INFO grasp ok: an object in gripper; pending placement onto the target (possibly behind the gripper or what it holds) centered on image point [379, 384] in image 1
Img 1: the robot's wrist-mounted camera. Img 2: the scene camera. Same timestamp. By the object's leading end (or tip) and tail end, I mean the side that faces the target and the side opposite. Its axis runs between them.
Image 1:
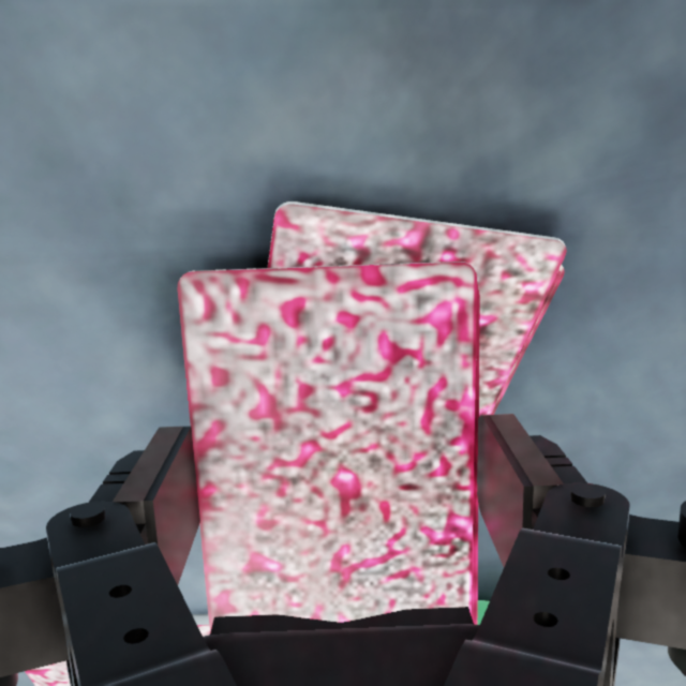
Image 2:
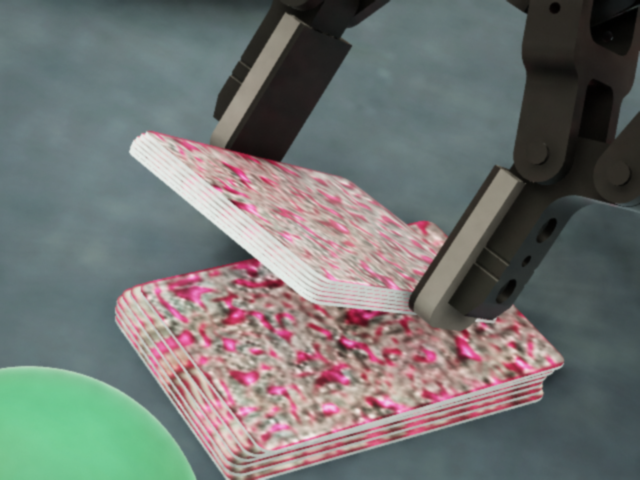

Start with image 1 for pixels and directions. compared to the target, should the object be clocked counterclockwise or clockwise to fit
clockwise
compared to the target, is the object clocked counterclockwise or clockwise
counterclockwise
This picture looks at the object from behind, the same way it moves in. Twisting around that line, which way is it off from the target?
Counterclockwise.
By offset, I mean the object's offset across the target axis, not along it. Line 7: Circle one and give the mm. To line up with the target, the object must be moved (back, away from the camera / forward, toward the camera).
Forward, toward the camera, 7.2 mm
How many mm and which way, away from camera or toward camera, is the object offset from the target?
7.2 mm away from the camera.
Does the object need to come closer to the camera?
Yes.
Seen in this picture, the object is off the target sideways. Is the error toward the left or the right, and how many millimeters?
Toward the left, 9.7 mm
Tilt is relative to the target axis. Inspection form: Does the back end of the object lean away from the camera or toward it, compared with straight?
The back end leans 27° toward the camera.
